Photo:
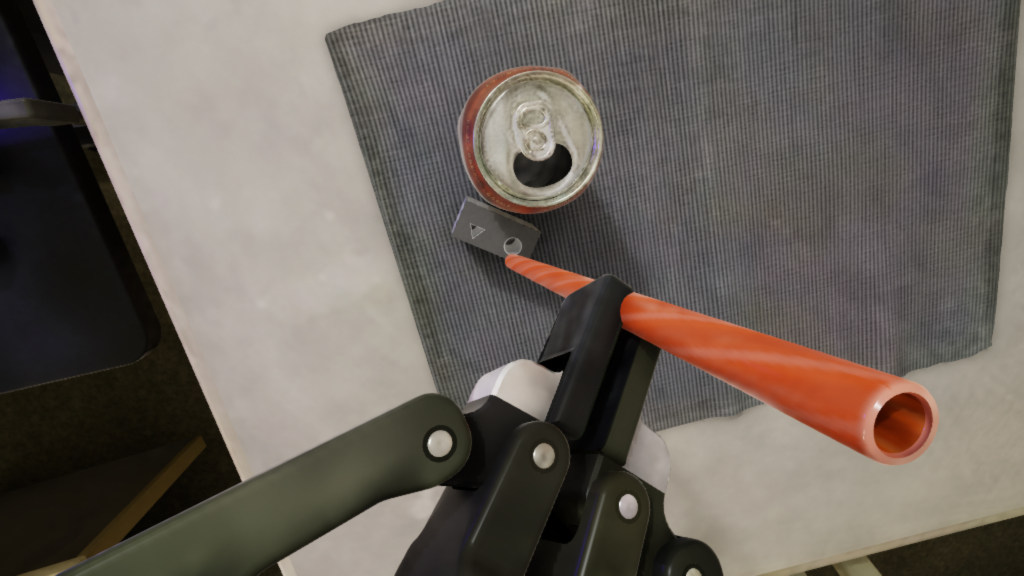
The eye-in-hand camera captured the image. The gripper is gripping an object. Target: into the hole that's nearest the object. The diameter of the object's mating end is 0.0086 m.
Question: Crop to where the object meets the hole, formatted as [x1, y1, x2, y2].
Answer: [450, 190, 550, 290]
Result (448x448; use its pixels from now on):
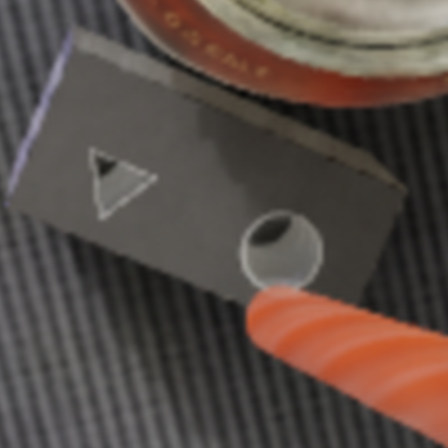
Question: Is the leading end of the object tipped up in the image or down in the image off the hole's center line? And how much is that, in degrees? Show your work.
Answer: Leading end at x=279, y=319
50 mm back along its center line: x=359, y=352
If it were straight, that would be at x=324, y=418
The difference has a component of 63.4 px up in the image
At about 9.48 px/mm, that's 63.4 / 9.48 = 6.7 mm
Its tail end leans asin(6.7 / 50) = 8° that way, so its leading end points down in the image
Answer: Down, 8°
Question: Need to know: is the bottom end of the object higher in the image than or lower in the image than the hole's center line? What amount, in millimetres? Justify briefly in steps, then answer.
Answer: Leading end at x=279, y=319, hole at x=281, y=252
Gap along the axis ≈ 25.2 mm
Pushed straight in, it lands at x=262, y=281
Its miss has a component of 28.7 px down in the image
Scale that way ≈ 7.24 px/mm
Offset = 28.7 / 7.24 = 4.0 mm
Answer: Lower, 4.0 mm
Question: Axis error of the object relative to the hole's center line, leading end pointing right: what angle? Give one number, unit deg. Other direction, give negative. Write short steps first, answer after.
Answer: Leading end at x=279, y=319
50 mm back along its center line: x=359, y=352
If it were straight, that would be at x=324, y=418
The difference has a component of 35.2 px right
At about 9.68 px/mm, that's 35.2 / 9.68 = 3.6 mm
Its tail end leans asin(3.6 / 50) = 4° that way, so its leading end points left
Answer: -4
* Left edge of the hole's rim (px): x=244, y=253
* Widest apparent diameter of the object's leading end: 69 px
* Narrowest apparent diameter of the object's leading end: 67 px
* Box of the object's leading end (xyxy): [245, 285, 313, 353]
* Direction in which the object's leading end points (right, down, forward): [-0.16, -0.12, 0.98]
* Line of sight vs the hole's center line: 11°
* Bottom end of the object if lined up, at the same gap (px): x=300, y=287
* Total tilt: 9°
